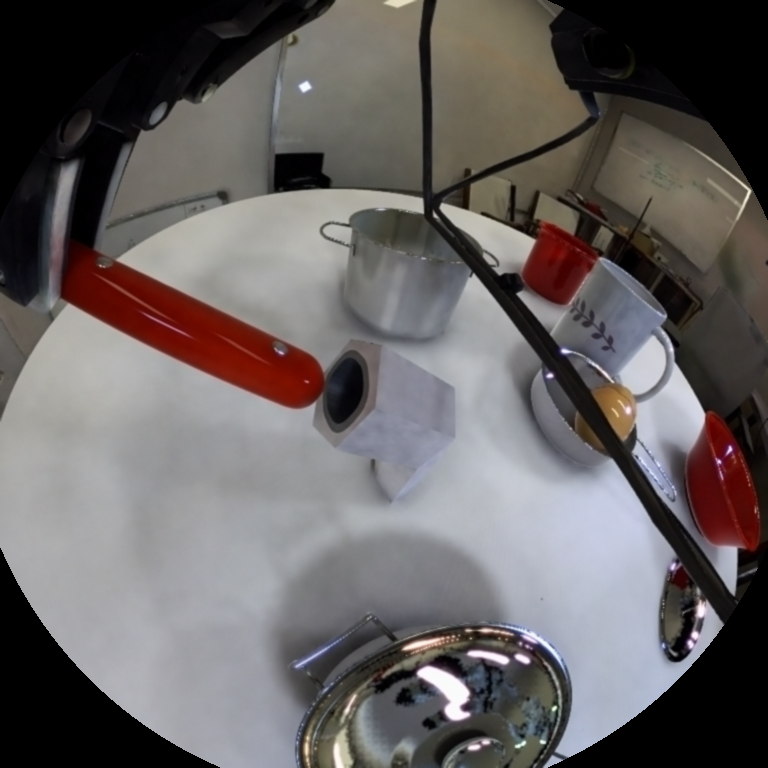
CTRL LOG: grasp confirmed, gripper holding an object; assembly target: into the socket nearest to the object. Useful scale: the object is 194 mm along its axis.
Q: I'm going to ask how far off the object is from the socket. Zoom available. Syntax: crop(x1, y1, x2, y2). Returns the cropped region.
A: crop(140, 220, 480, 560)
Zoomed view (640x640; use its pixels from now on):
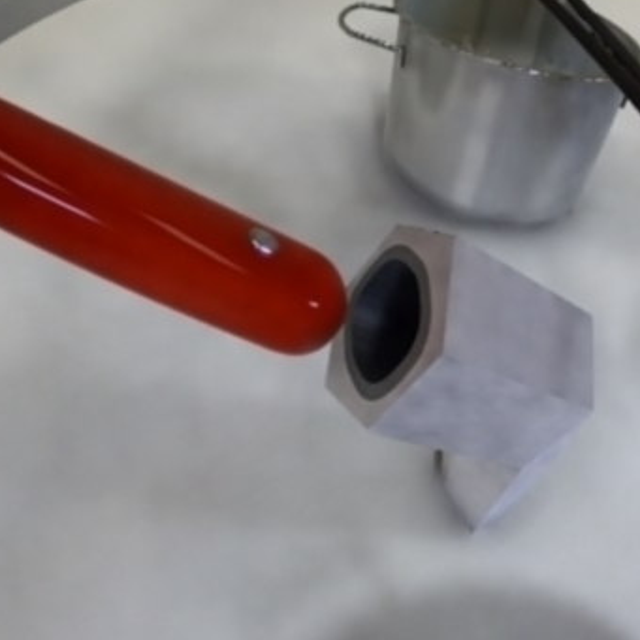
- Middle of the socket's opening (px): [382, 318]
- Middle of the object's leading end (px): [340, 317]
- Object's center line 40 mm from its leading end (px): [89, 208]
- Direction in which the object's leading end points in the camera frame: [0.72, 0.35, 0.60]
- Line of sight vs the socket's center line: 60 deg
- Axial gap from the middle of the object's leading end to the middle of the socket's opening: 5.2 mm
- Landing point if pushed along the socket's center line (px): [368, 328]
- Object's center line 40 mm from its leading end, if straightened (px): [87, 212]
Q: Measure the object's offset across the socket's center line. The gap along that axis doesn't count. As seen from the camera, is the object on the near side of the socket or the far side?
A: far
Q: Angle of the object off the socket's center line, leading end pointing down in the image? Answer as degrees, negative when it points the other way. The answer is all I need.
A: 1
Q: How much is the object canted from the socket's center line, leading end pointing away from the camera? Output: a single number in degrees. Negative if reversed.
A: -1
